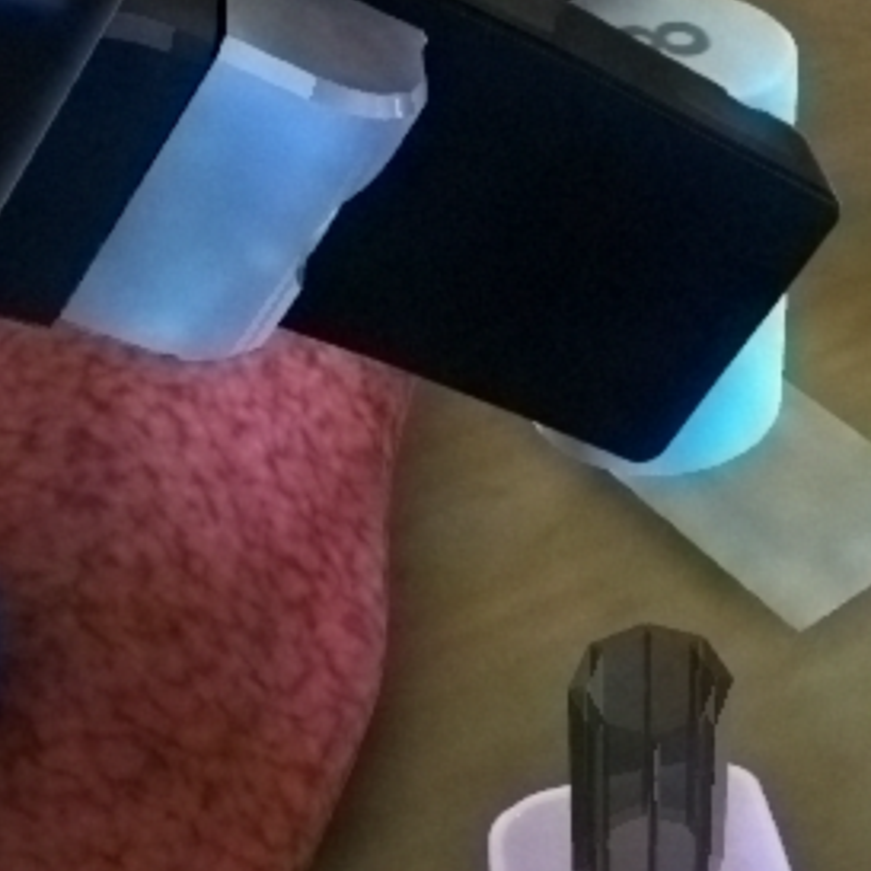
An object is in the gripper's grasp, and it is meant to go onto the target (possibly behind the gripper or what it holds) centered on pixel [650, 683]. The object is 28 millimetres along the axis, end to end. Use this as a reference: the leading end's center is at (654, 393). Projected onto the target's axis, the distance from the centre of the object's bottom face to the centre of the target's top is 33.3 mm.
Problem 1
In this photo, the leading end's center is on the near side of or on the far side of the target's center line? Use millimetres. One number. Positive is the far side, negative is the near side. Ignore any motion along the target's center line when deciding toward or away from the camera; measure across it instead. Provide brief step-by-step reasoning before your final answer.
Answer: Leading end at (654, 393), target at (650, 683)
Gap along the axis ≈ 33.3 mm
Pushed straight on, it lands at (653, 714)
Its miss has a component of 31.8 px to the near side
Scale that way ≈ 9.53 px/mm
Offset = 31.8 / 9.53 = 3.3 mm
Answer: -3.3
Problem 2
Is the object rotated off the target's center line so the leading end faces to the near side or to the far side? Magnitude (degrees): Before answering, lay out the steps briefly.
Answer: Leading end at (654, 393)
20 mm back along its center line: (657, 146)
If it were straight, that would be at (654, 148)
The difference has a component of 2.6 px to the far side
At about 7.98 px/mm, that's 2.6 / 7.98 = 0.3 mm
Its top leans asin(0.3 / 20) = 1° that way, so its leading end points to the near side
Answer: 1 degree to the near side
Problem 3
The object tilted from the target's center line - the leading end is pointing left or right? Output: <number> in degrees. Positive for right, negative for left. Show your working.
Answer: Leading end at (654, 393)
20 mm back along its center line: (657, 146)
If it were straight, that would be at (654, 148)
The difference has a component of 2.8 px right
At about 15.71 px/mm, that's 2.8 / 15.71 = 0.2 mm
Its top leans asin(0.2 / 20) = 1° that way, so its leading end points left
Answer: -1
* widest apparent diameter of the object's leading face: 254 px
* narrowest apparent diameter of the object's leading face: 157 px
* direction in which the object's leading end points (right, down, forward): [-0.06, 0.84, 0.54]
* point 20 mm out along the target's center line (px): (651, 502)
